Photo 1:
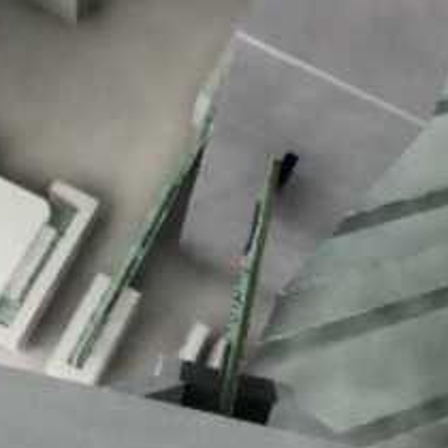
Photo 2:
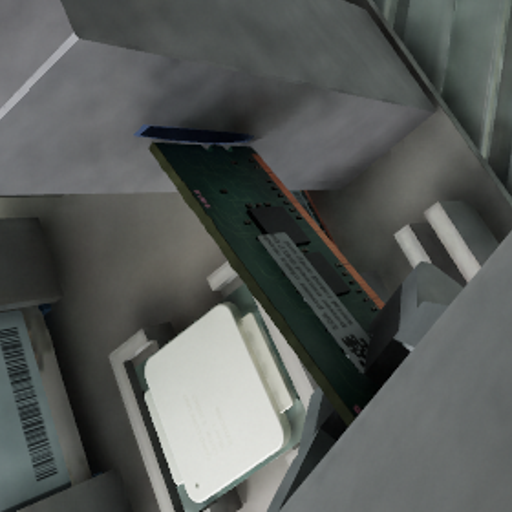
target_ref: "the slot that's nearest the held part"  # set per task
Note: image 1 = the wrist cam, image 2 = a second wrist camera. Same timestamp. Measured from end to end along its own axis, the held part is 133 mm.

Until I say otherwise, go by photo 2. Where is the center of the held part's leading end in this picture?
(204, 147)
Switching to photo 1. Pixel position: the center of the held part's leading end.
(265, 186)
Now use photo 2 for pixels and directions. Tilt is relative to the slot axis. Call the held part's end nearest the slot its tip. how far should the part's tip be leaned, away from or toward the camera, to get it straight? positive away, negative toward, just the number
-8°
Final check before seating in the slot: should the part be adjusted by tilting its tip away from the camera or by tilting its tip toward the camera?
It should be adjusted by tilting its tip 8° toward the camera.
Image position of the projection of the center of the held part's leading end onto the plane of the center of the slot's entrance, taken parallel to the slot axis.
(202, 142)
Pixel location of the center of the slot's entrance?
(199, 136)
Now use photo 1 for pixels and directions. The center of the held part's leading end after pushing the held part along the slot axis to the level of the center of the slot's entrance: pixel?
(267, 183)
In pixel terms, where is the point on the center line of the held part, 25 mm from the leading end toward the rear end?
(247, 277)
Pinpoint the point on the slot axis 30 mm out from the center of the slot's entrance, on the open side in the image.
(228, 284)
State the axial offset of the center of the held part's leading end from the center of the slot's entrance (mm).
1.0
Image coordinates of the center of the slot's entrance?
(277, 181)
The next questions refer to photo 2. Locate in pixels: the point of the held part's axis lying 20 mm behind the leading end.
(259, 217)
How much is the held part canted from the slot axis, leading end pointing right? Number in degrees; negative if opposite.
-10
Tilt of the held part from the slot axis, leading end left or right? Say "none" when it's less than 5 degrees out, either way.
Left
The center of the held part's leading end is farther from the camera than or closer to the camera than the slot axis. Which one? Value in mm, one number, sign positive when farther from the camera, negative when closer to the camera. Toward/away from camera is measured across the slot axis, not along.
3.7
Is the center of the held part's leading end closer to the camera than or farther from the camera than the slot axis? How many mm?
3.7 mm farther
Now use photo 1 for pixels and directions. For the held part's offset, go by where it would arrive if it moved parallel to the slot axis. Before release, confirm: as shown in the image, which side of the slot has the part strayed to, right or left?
Left
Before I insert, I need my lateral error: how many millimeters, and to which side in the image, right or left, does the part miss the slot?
2.1 mm, left
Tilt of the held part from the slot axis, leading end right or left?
Left
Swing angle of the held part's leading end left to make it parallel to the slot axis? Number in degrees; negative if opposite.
-13
